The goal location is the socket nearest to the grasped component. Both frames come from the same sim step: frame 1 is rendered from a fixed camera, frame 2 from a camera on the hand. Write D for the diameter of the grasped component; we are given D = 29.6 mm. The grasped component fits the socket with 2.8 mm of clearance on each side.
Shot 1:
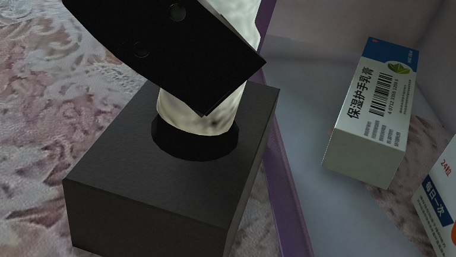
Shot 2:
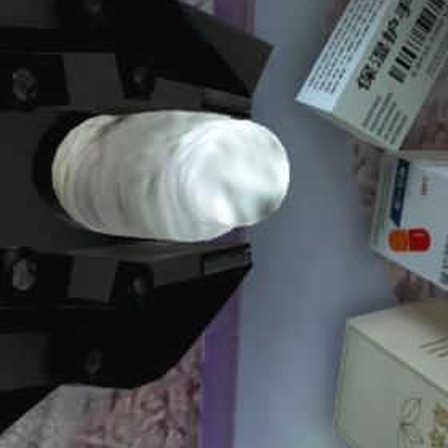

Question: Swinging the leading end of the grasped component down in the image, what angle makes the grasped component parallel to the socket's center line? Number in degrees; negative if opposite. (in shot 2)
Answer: -12
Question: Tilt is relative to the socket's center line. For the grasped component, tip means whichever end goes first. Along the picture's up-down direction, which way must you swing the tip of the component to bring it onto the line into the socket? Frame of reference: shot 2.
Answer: Upward
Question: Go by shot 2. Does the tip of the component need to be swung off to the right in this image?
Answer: Yes.
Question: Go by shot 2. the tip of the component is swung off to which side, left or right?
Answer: left
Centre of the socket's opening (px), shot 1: (195, 130)
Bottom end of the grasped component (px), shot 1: (192, 119)
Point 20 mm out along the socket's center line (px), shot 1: (200, 88)
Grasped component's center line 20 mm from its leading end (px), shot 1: (206, 71)
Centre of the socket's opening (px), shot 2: (115, 166)
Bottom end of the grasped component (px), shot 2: (115, 174)
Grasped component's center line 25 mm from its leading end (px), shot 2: (168, 173)
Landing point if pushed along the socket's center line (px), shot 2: (108, 168)
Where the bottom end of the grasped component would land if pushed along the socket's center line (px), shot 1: (191, 130)
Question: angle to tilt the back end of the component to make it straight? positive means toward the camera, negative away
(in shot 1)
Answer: +15°
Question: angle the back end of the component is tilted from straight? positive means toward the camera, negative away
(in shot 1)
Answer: -15°
